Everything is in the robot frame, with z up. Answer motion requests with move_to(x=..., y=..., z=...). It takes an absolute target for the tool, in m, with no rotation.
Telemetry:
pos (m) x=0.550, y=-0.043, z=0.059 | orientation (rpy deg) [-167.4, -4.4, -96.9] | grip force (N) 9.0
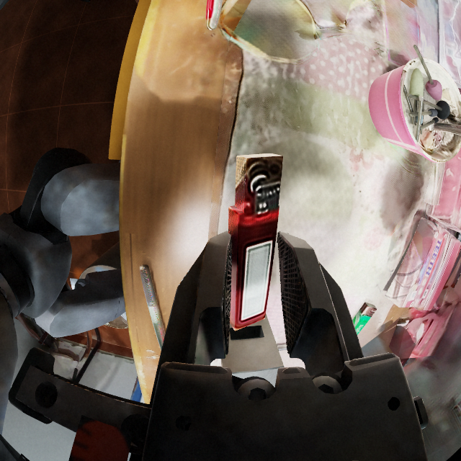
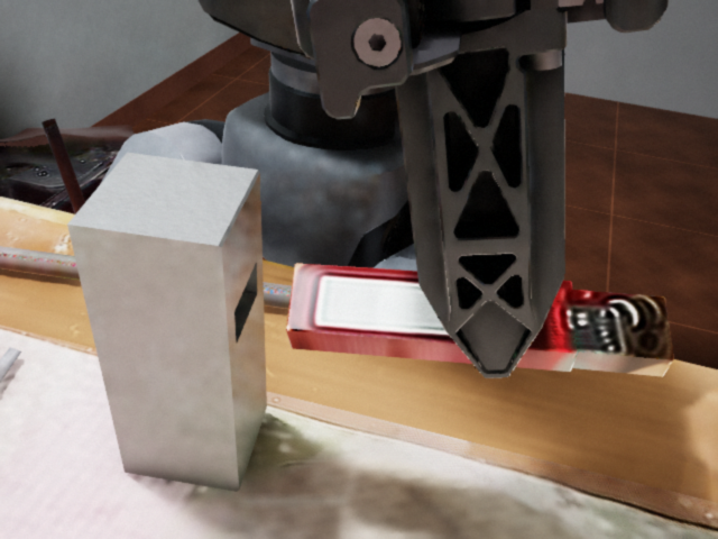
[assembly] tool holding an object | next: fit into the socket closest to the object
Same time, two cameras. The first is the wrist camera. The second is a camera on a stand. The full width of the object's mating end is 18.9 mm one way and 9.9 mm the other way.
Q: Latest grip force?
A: 9.0 N

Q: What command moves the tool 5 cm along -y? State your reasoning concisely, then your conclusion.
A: Now at x=0.550, y=-0.043, z=0.059
Move by x=0.000, y=-0.050, z=0.000
x: 0.550 + 0.000 = 0.550
y: -0.043 - 0.050 = -0.093
z: 0.059 + 0.000 = 0.059
So: move_to(x=0.550, y=-0.093, z=0.059)
